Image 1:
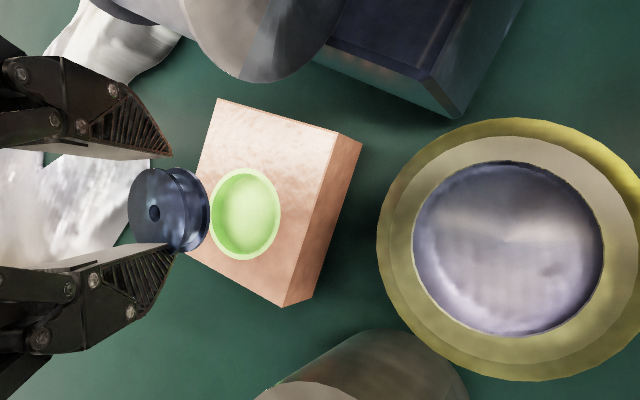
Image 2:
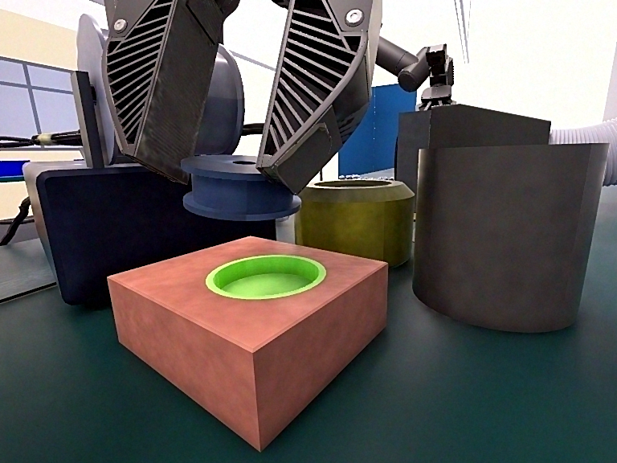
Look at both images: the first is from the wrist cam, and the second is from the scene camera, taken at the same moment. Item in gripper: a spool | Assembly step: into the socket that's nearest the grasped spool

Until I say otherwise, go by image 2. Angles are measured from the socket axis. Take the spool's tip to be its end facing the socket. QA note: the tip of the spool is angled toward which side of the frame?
Left

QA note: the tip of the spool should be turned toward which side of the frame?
Right

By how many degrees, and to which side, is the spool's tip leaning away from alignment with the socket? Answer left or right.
5 degrees, left

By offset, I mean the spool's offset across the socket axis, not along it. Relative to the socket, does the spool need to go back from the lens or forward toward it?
Back from the lens, 10 mm.

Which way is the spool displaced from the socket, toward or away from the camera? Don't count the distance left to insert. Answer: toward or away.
toward

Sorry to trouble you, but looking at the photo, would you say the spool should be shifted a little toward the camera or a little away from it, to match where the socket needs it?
away

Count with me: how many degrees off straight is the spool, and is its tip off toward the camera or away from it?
7 degrees, away from the camera.

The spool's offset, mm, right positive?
-7 mm

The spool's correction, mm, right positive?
7 mm

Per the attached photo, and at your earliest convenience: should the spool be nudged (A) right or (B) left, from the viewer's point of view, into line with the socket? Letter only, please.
A
